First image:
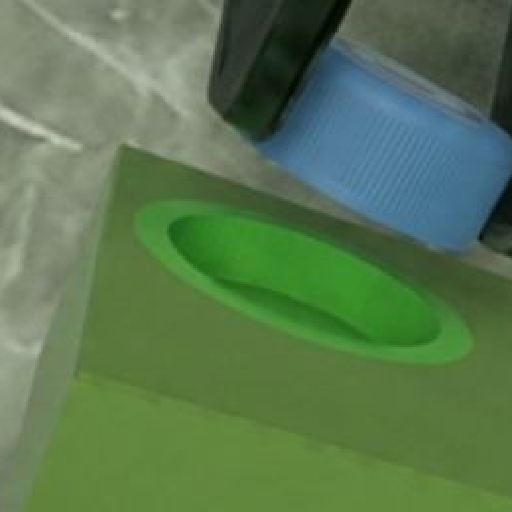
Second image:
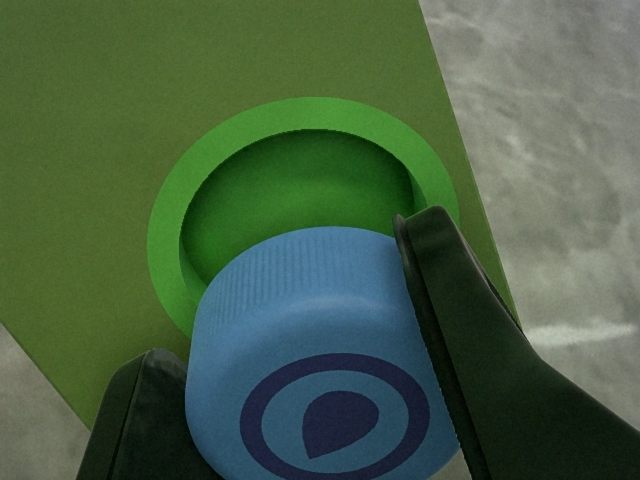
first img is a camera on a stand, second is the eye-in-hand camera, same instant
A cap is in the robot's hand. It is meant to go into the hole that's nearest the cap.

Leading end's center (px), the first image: (352, 181)
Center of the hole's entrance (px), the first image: (307, 277)
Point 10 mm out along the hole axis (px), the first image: (339, 201)
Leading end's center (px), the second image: (327, 338)
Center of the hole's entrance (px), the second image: (308, 250)
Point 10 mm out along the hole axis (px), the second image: (319, 289)
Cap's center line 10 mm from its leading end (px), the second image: (332, 397)
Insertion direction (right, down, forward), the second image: [-0.16, -0.47, 0.87]
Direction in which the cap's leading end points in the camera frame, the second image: [-0.05, -0.54, 0.84]
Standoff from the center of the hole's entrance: 11 mm
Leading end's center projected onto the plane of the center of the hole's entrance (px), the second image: (313, 290)
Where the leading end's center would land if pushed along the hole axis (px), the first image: (317, 264)
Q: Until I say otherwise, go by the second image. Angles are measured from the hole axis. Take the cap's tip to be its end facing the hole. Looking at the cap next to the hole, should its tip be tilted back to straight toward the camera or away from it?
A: Its tip should be tilted back away from the camera.
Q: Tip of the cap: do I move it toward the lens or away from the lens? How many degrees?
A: Away from the lens, 3°
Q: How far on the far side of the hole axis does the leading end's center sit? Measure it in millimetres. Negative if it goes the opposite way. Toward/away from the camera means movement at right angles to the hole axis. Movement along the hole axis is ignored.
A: +6
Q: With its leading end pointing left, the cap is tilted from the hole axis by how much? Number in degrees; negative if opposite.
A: -7
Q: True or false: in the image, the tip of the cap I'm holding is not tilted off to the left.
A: True
